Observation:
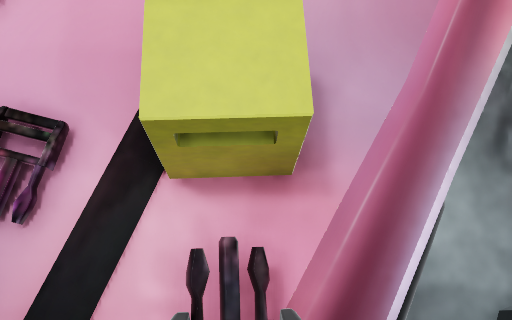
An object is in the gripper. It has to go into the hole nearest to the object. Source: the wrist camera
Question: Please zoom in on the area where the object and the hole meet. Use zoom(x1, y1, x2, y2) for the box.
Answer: zoom(80, 60, 340, 320)
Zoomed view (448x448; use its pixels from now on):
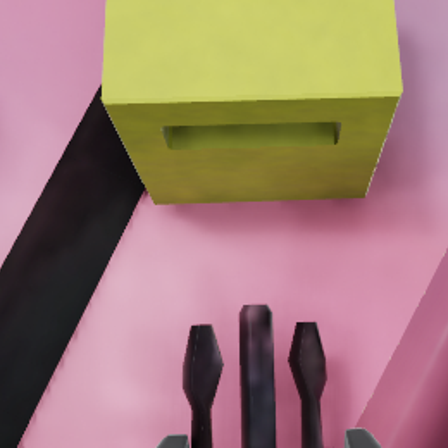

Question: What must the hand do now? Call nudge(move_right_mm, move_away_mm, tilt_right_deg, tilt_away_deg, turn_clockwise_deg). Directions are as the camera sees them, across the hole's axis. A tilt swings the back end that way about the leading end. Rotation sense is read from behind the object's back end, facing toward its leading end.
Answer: nudge(0.2, -7.7, 0, -7, -27)

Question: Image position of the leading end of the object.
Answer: (255, 304)

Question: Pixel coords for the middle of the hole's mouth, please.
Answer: (252, 136)

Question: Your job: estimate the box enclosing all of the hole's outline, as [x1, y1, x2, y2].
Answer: [160, 121, 342, 150]

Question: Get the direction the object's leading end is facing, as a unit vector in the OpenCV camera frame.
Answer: [-0.04, -0.98, 0.22]

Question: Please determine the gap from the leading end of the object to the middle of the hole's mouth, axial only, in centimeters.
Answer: 2.3

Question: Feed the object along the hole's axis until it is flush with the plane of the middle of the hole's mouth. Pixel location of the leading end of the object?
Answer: (252, 155)
